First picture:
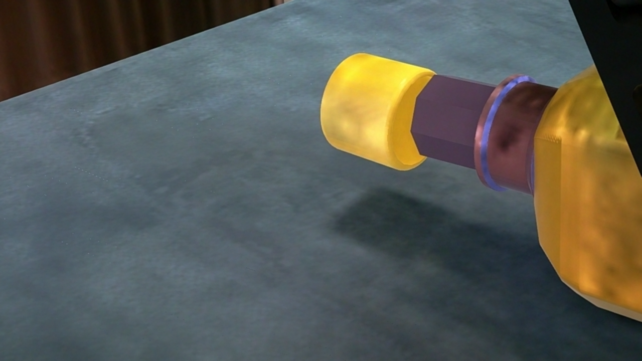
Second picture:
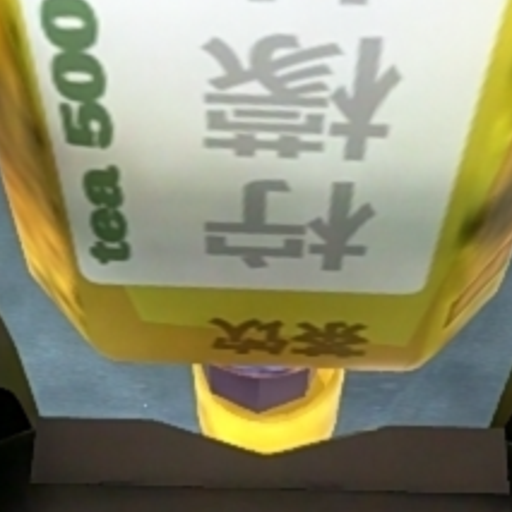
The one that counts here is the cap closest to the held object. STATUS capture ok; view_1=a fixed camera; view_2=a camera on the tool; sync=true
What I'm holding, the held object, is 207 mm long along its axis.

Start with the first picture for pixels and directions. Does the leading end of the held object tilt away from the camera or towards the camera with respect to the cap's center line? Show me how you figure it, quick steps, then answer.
Leading end at [435, 115]
50 mm back along its center line: [597, 156]
If it were straight, that would be at [598, 162]
The difference has a component of 2.7 px towards the camera
At about 1.57 px/mm, that's 2.7 / 1.57 = 1.7 mm
Its back end leans asin(1.7 / 50) = 2° that way, so its leading end points away from the camera
Answer: away

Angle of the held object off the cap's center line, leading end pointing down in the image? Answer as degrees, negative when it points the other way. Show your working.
Leading end at [435, 115]
50 mm back along its center line: [597, 156]
If it were straight, that would be at [598, 162]
The difference has a component of 5.6 px up in the image
At about 3.96 px/mm, that's 5.6 / 3.96 = 1.4 mm
Its back end leans asin(1.4 / 50) = 2° that way, so its leading end points down in the image
Answer: 2
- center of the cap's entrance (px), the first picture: [419, 121]
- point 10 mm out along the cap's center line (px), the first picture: [448, 129]
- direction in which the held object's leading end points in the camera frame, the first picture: [-0.76, -0.24, 0.61]
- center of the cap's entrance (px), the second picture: [269, 350]
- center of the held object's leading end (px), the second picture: [259, 350]
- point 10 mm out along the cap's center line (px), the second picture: [270, 323]
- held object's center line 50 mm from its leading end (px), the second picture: [267, 198]
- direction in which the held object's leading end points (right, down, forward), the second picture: [-0.03, 0.69, 0.72]
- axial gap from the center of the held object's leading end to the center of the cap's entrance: 4.5 mm
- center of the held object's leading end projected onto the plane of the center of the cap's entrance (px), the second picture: [259, 361]
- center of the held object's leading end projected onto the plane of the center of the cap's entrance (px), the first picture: [422, 111]
